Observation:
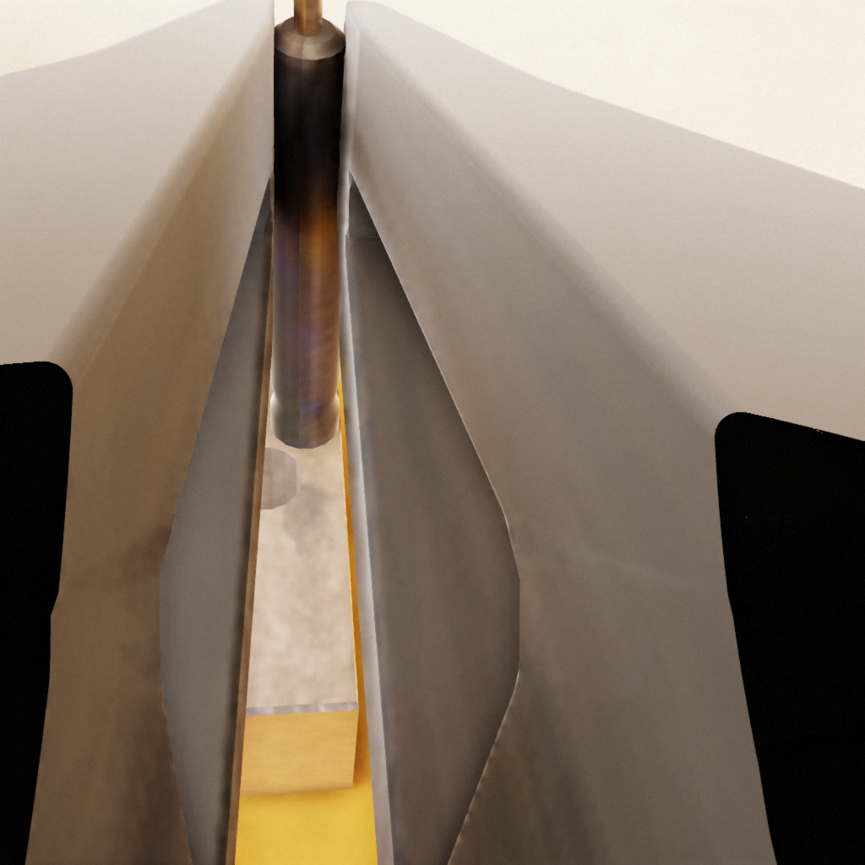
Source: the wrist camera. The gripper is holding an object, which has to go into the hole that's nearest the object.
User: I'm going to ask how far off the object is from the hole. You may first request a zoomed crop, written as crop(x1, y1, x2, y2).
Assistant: crop(80, 170, 500, 590)
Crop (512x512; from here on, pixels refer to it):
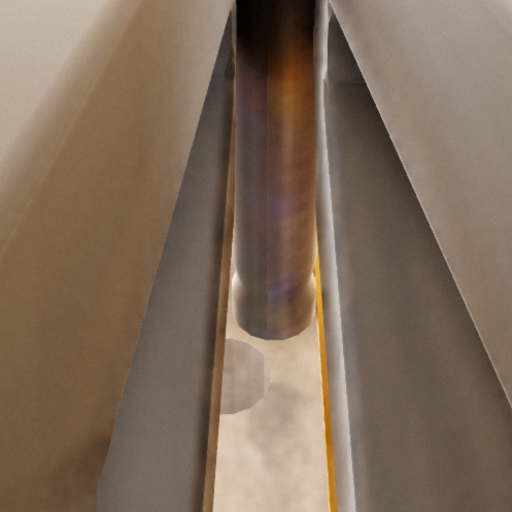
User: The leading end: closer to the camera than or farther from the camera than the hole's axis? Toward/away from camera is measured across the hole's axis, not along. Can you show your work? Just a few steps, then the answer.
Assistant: Leading end at (273, 312), hole at (222, 375)
Gap along the axis ≈ 5.3 mm
Pushed straight in, it lands at (273, 350)
Its miss has a component of 23.6 px farther from the camera
Scale that way ≈ 8.48 px/mm
Offset = 23.6 / 8.48 = 2.8 mm
So: farther
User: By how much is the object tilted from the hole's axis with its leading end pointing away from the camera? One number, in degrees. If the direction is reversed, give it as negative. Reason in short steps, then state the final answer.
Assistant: Leading end at (273, 312)
30 mm back along its center line: (274, 47)
If it were straight, that would be at (273, 32)
The difference has a component of 14.5 px closer to the camera
At about 8.57 px/mm, that's 14.5 / 8.57 = 1.7 mm
Its tail end leans asin(1.7 / 30) = 3° that way, so its leading end points farther from the camera
So: 3
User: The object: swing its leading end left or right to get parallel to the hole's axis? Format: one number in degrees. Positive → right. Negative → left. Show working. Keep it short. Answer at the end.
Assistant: Leading end at (273, 312)
30 mm back along its center line: (274, 47)
If it were straight, that would be at (273, 32)
The difference has a component of 0.4 px right
At about 14.24 px/mm, that's 0.4 / 14.24 = 0.0 mm
Its tail end leans asin(0.0 / 30) = 0° that way
So: 0
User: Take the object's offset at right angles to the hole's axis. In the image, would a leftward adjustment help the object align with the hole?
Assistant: Yes
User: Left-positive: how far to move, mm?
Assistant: 4.7 mm
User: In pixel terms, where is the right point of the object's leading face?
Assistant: (315, 311)
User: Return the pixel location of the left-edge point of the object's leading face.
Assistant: (231, 313)
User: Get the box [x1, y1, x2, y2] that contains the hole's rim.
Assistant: [173, 339, 271, 414]
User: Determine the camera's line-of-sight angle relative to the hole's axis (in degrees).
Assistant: 39°
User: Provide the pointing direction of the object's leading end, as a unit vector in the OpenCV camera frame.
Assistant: [-0.10, 0.62, 0.78]
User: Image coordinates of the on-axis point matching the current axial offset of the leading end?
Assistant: (220, 337)
